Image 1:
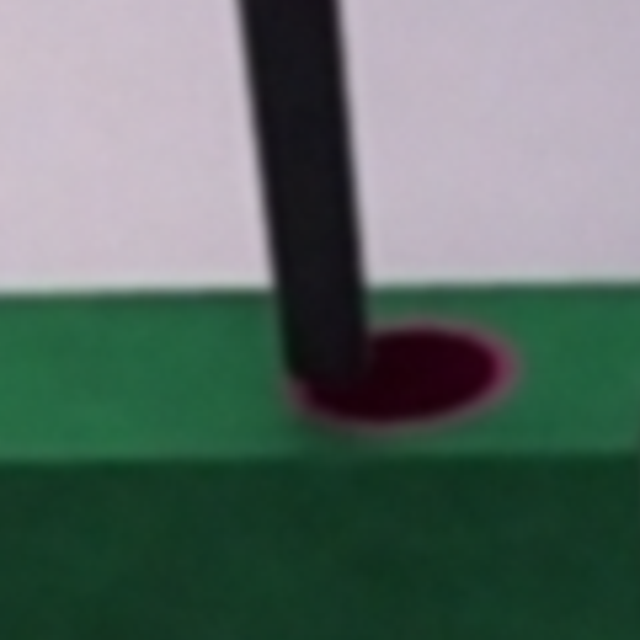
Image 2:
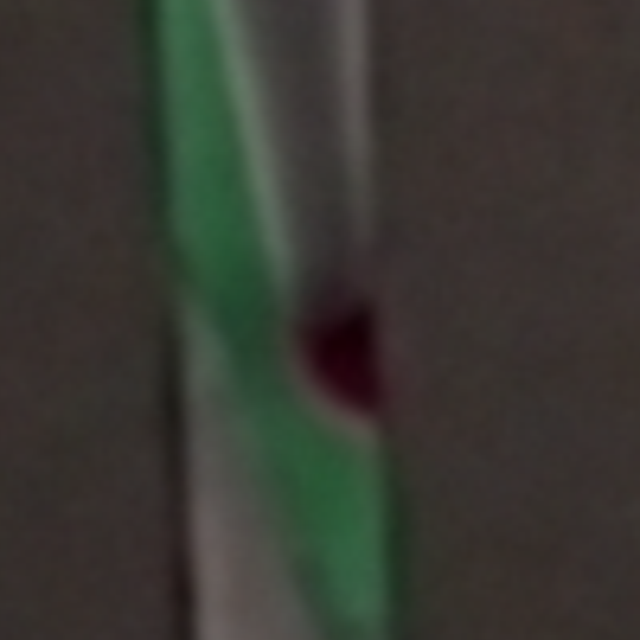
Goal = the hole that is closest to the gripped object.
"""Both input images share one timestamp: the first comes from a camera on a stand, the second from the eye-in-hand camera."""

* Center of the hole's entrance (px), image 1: [400, 375]
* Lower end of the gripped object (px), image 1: [328, 375]
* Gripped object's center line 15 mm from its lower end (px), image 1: [304, 148]
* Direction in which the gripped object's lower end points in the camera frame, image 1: [0.11, 0.88, 0.46]
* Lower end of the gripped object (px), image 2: [324, 284]
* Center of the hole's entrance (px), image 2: [397, 324]
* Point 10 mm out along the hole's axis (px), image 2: [396, 282]
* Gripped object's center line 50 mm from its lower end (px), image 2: [296, 34]
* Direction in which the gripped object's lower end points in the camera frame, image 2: [-0.02, 0.43, 0.90]
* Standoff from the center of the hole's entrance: 1.7 mm
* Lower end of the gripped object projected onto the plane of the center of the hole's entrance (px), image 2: [325, 291]
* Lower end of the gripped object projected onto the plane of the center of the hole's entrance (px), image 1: [331, 401]
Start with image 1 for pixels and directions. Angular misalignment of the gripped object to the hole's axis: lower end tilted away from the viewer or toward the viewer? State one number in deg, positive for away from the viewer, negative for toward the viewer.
1
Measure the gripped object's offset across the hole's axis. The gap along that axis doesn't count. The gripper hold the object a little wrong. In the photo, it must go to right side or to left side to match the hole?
Right side
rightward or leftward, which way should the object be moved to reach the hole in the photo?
rightward
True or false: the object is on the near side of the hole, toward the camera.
True
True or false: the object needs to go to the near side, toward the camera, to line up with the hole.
False
